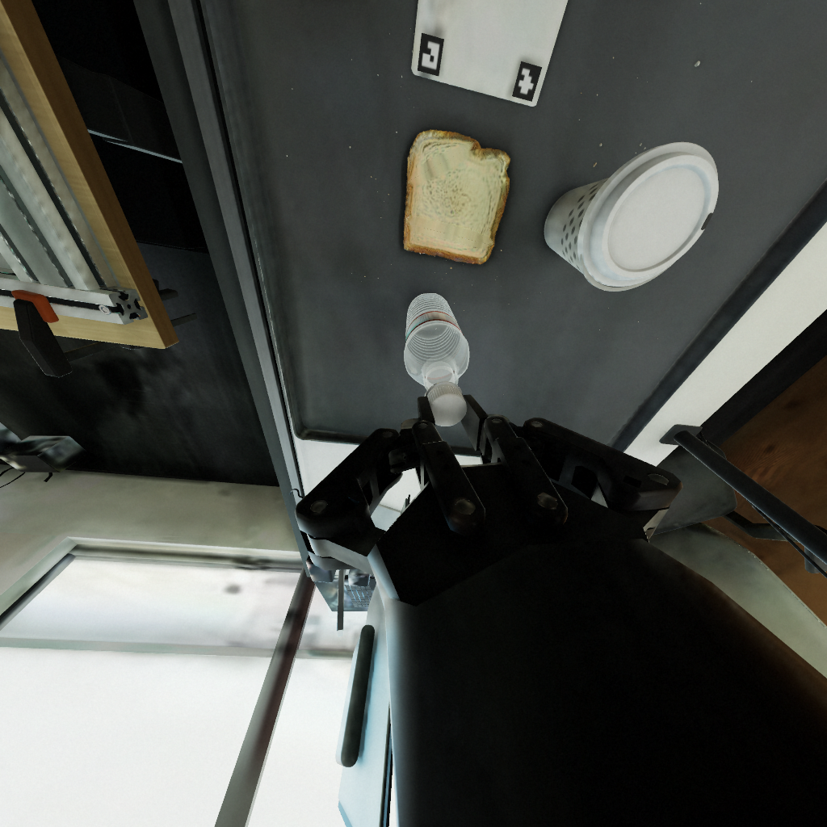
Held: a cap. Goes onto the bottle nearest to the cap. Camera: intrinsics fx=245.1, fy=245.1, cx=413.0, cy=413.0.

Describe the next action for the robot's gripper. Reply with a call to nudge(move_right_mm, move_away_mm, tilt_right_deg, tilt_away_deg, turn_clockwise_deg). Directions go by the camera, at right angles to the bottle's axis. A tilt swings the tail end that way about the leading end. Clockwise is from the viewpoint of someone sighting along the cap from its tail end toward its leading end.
nudge(0.0, -1.2, -6, 1, 0)
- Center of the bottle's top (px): (440, 382)
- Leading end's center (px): (443, 398)
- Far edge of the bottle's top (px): (442, 394)
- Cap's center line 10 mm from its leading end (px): (446, 406)
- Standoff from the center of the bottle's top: 21.5 mm
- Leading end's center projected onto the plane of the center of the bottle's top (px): (440, 383)
